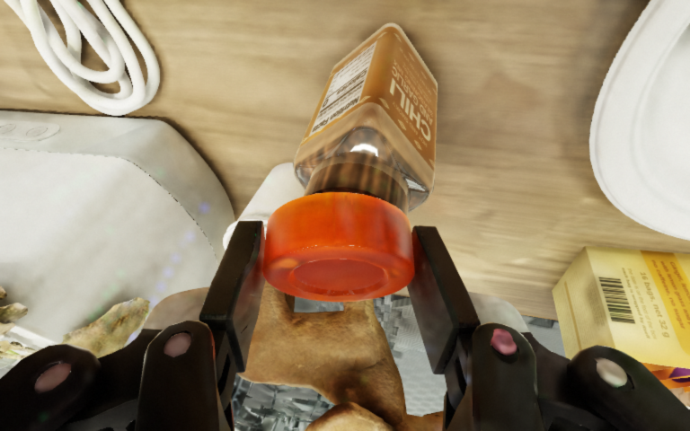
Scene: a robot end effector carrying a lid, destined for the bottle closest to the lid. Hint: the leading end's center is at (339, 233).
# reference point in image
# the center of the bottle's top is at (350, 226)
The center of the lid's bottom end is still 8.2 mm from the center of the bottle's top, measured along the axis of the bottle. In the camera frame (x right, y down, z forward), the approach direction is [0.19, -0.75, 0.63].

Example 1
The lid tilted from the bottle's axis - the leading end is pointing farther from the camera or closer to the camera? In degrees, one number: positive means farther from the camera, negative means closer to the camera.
-7
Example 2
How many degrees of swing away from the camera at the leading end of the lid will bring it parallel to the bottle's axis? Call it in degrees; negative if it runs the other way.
7
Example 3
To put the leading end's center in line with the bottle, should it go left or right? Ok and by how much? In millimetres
right, 3 mm
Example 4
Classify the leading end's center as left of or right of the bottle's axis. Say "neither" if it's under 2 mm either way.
left
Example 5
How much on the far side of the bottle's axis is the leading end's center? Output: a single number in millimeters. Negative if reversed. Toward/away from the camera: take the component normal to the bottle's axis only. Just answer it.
-6
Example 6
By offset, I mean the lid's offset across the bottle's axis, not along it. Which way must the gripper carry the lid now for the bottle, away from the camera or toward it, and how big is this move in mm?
Away from the camera, 6 mm.
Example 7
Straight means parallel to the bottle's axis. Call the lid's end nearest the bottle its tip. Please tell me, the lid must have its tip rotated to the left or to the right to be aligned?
To the right.
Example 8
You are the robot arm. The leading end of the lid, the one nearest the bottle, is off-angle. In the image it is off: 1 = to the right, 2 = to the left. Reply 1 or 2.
2
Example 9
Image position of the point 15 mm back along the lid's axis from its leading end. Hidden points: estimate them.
(338, 278)
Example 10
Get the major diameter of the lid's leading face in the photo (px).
143 px
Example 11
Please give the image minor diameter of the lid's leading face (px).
71 px
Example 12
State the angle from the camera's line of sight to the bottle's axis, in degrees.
52°
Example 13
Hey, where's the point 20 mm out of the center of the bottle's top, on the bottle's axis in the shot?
(339, 277)
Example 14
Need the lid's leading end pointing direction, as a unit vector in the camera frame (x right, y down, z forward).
[0.00, -0.85, 0.53]
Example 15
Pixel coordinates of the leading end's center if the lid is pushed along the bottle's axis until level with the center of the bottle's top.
(344, 213)
